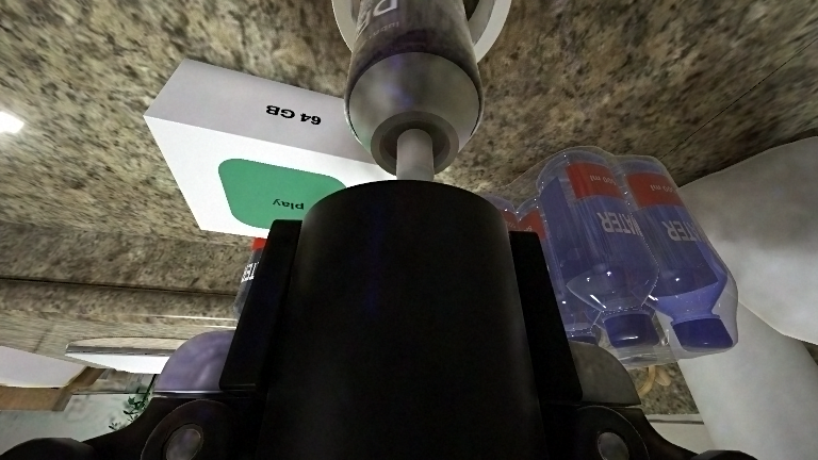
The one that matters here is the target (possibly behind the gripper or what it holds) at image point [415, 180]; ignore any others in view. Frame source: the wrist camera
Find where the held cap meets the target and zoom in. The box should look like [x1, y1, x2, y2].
[190, 60, 550, 420]
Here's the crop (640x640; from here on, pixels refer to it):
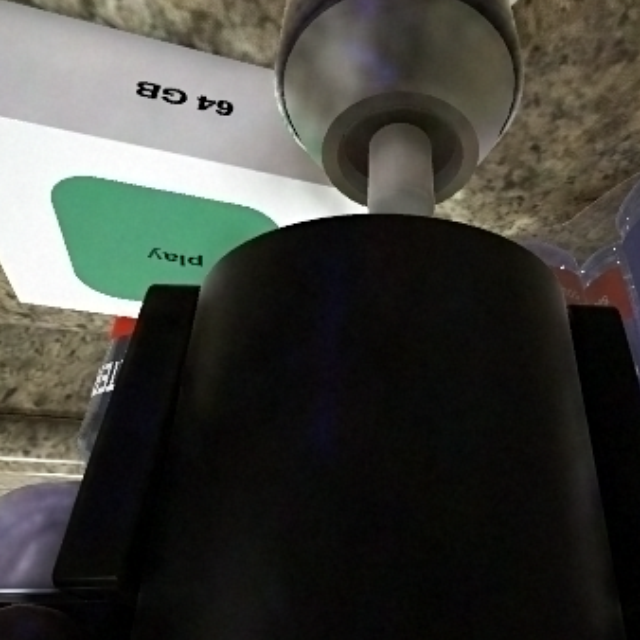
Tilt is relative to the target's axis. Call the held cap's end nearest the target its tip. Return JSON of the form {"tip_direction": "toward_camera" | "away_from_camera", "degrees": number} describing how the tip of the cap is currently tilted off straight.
{"tip_direction": "toward_camera", "degrees": 3}
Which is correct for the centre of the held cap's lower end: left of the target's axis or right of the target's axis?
left
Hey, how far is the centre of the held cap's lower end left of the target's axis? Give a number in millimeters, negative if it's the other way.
3
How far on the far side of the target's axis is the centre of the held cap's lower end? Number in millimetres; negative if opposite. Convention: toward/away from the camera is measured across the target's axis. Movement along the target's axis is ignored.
-4
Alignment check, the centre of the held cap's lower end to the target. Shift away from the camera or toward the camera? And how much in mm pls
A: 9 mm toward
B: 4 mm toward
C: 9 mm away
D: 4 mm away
D
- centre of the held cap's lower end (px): (382, 323)
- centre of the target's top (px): (401, 214)
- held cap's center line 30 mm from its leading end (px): (380, 547)
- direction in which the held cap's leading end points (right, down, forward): [0.00, -0.87, 0.49]
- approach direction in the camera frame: [-0.01, -0.85, 0.53]
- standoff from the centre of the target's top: 24 mm
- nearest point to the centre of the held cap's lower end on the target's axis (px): (404, 335)
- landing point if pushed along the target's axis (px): (382, 199)
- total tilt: 3°
